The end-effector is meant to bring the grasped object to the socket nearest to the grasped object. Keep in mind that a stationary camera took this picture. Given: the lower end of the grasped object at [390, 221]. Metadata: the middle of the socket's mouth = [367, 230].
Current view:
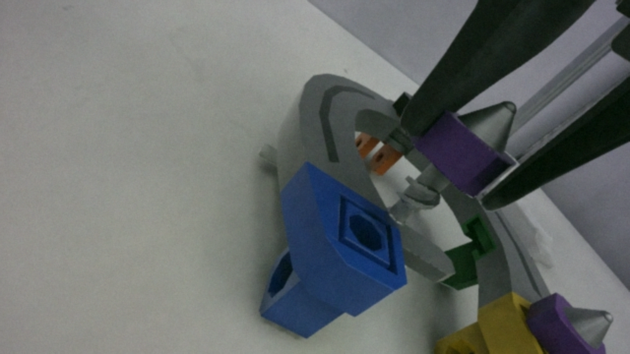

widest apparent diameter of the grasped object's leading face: 22 px
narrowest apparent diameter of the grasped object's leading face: 9 px
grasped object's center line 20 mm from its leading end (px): [438, 174]
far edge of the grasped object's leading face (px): [393, 218]
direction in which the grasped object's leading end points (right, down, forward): [-0.55, 0.70, 0.46]
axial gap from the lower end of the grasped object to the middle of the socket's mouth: 3.4 mm
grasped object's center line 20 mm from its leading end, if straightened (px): [441, 178]
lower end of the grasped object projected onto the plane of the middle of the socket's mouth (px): [382, 227]

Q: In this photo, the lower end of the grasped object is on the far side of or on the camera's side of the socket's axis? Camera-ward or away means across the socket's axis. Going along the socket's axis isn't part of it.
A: far side

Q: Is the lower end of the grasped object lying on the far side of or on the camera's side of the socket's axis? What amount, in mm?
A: 7.9 mm to the far side

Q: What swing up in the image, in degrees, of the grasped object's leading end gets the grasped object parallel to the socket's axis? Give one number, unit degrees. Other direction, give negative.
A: 4

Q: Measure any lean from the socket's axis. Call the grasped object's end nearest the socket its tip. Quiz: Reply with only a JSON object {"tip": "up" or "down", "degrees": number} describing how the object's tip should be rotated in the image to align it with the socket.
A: {"tip": "up", "degrees": 4}
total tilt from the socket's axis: 4°
